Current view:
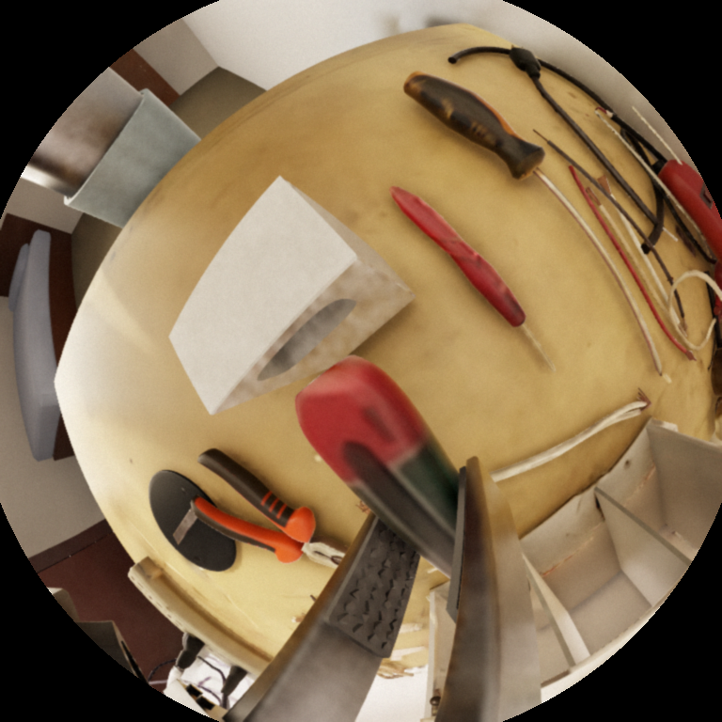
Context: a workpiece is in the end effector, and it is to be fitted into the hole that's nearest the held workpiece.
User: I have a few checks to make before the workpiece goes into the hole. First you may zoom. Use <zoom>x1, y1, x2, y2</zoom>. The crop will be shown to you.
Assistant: <zoom>130, 290, 510, 670</zoom>
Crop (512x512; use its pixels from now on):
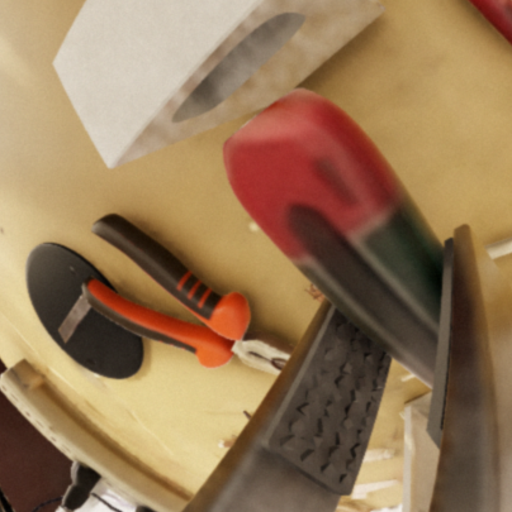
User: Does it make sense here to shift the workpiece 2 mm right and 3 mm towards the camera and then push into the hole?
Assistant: No. Tilt the workpiece's back end 4.8 deg towards the camera, pivoting on its leading end. Then make that move, and slide it straight in.
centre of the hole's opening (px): [237, 70]
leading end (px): [259, 114]
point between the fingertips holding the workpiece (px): [418, 295]
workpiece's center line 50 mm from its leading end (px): [396, 283]
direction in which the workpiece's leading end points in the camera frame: [-0.61, -0.79, 0.00]
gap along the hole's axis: 10 mm
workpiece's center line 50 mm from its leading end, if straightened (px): [401, 291]
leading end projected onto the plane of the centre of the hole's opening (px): [232, 79]
